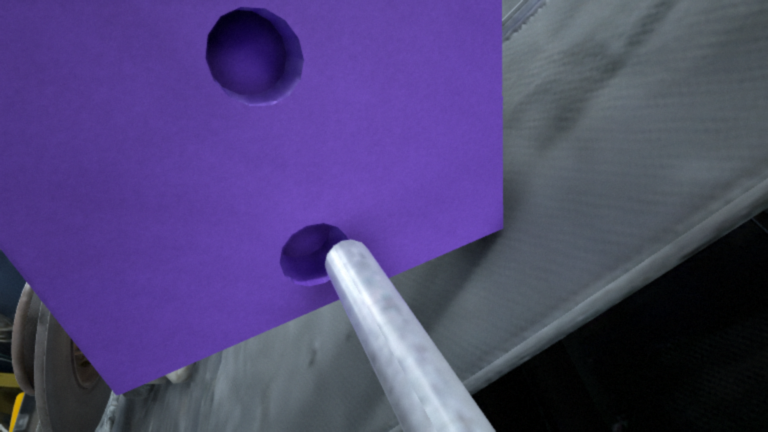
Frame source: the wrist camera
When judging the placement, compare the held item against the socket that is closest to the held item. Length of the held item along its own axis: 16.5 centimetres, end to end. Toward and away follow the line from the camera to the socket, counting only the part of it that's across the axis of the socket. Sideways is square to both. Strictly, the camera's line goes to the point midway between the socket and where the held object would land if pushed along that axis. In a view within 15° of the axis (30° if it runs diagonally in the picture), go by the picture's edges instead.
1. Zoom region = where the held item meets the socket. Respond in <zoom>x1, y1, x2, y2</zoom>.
<zoom>260, 140, 550, 430</zoom>
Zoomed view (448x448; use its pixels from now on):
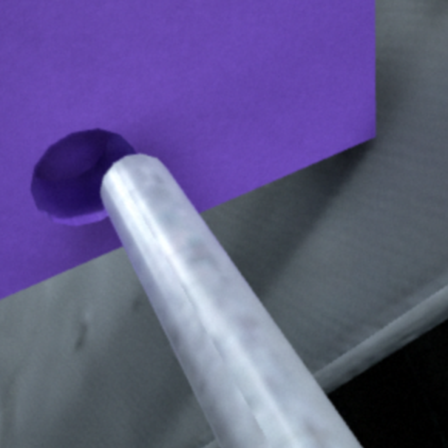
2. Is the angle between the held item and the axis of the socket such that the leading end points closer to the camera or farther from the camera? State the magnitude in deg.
0°
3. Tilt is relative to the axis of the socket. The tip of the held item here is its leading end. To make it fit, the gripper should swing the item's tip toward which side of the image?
Left
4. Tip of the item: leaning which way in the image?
Right
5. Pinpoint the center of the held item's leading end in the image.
[132, 180]
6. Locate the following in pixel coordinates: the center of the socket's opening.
[86, 178]
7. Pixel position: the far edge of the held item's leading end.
[146, 204]
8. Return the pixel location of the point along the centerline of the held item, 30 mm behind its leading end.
[231, 357]
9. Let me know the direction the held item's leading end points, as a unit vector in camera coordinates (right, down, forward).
[-0.37, -0.44, 0.82]
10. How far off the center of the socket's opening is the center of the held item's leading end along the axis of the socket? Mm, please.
6.0 mm
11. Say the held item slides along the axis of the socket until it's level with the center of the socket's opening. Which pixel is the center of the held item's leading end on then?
[116, 159]
